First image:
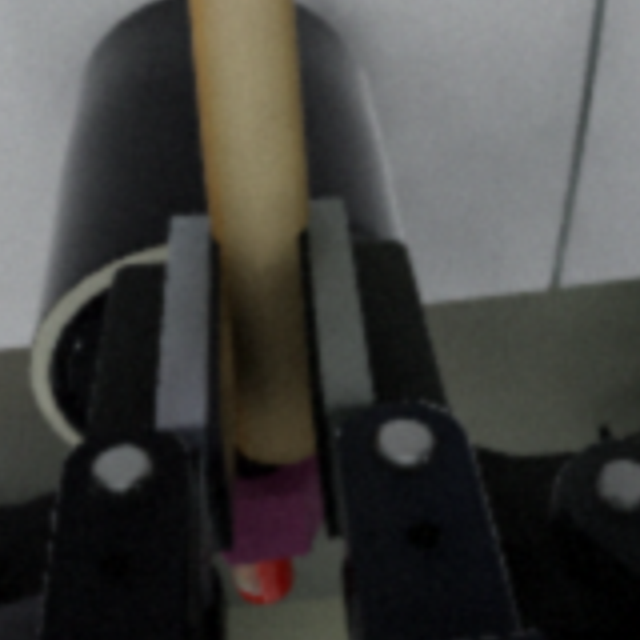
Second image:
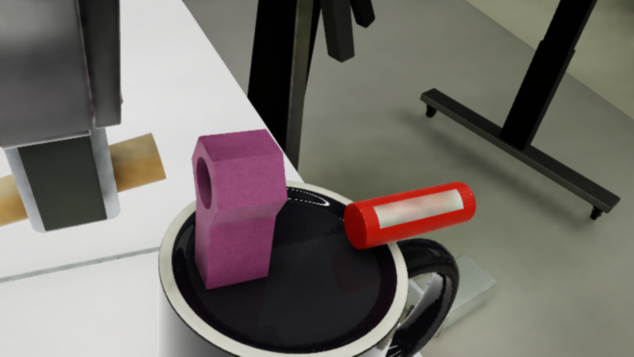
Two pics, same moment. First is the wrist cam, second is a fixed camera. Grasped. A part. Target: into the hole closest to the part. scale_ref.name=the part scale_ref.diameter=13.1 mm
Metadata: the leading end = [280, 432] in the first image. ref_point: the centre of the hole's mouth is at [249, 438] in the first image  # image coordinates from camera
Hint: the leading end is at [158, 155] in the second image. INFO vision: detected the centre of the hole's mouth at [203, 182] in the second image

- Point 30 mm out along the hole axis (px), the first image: [228, 308]
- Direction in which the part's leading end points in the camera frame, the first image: [0.05, 0.84, 0.54]
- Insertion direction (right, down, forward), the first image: [0.03, 0.70, 0.71]
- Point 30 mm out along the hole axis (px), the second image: [91, 199]
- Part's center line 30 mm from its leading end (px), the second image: [43, 189]
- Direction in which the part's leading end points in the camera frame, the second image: [0.91, -0.30, 0.27]
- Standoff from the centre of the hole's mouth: 11.5 mm
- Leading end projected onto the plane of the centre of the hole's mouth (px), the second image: [200, 150]
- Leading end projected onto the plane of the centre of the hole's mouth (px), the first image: [285, 475]
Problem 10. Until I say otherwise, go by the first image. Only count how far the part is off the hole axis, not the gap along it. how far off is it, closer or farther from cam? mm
closer, 7.8 mm
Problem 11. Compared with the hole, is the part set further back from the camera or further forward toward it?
Further forward
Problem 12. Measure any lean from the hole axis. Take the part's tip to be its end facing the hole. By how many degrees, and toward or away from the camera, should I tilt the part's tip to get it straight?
13 degrees, away from the camera.
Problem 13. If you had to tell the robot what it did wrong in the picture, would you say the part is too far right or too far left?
I'd say it's too far right.
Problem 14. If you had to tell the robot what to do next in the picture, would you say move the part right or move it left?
I'd say move it left.
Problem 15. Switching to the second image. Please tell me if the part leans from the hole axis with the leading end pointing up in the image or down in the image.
Up
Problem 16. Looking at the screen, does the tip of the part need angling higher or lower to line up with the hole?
Lower
